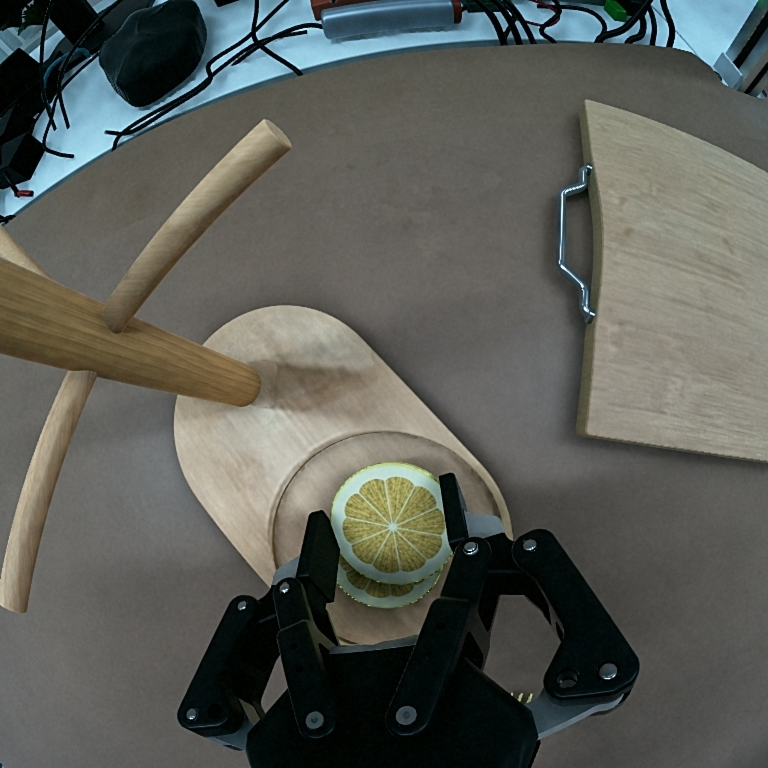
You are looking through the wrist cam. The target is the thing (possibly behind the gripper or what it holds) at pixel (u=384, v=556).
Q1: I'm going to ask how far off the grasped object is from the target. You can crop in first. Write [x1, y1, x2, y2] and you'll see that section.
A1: [220, 350, 590, 720]
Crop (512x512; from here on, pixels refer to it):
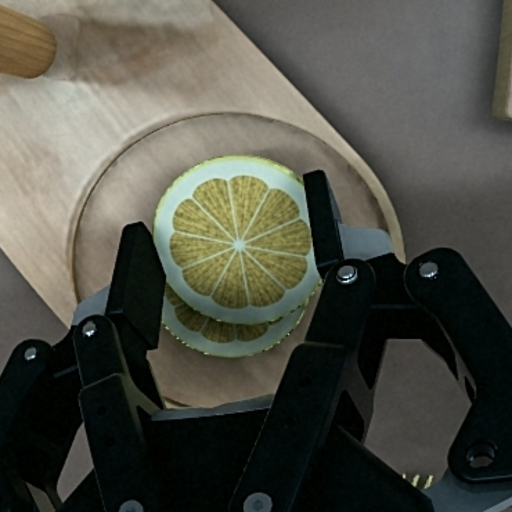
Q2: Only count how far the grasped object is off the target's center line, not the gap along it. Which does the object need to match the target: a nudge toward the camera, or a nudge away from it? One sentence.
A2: It needs a nudge away from the camera.
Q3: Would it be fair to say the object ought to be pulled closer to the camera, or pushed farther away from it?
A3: pushed
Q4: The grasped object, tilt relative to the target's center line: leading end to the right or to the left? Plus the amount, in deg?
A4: Right, 3 degrees
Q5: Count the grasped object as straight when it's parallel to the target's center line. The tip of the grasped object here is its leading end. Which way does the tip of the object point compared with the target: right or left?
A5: Right
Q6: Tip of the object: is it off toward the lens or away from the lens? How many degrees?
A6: Toward the lens, 7°
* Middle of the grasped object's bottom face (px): (241,241)
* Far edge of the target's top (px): (201,353)
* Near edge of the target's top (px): (255,210)
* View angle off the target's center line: 18 degrees
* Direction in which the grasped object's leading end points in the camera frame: [0.20, 0.02, 0.98]
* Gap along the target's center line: 13.1 mm
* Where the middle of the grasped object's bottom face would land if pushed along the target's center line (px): (244,232)
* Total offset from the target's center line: 20.5 mm
